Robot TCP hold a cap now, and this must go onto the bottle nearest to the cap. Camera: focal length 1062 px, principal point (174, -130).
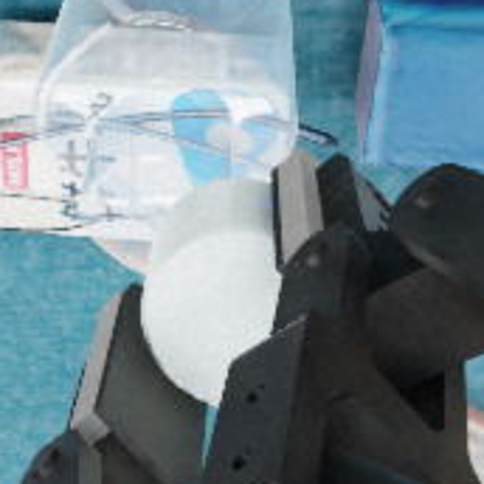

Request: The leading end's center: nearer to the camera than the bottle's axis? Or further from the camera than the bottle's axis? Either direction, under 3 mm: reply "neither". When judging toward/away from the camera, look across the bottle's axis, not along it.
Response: further
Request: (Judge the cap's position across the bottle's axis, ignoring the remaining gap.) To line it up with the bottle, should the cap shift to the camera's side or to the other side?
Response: the camera's side
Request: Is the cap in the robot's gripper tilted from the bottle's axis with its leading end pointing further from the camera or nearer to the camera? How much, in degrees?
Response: further, 13°
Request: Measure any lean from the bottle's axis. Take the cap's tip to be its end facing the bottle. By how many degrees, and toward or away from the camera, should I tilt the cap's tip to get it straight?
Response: 13 degrees, toward the camera.
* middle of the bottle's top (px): (152, 218)
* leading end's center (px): (244, 265)
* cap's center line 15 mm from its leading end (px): (242, 311)
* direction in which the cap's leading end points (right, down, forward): [0.08, -0.16, 0.98]
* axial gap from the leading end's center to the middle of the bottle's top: 5.7 mm
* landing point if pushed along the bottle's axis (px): (244, 243)
